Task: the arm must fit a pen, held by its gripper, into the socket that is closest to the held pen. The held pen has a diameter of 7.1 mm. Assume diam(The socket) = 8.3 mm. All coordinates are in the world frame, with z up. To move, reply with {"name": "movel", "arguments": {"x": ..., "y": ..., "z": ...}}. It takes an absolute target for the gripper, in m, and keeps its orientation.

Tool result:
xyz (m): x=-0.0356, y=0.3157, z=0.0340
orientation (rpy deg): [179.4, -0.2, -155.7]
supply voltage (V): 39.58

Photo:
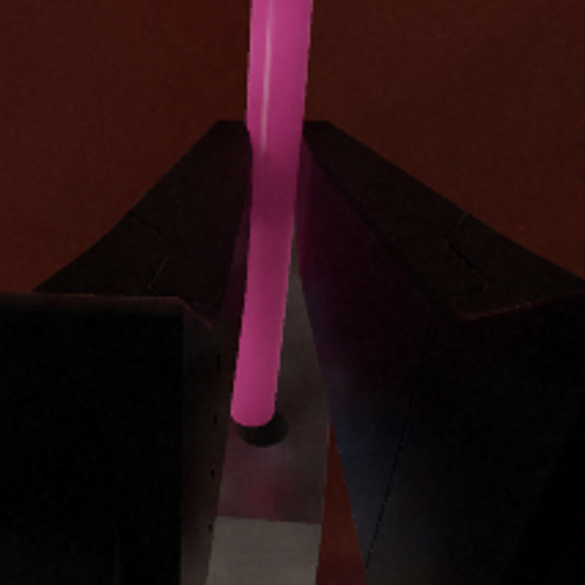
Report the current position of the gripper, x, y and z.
x=-0.0356, y=0.3157, z=0.0340
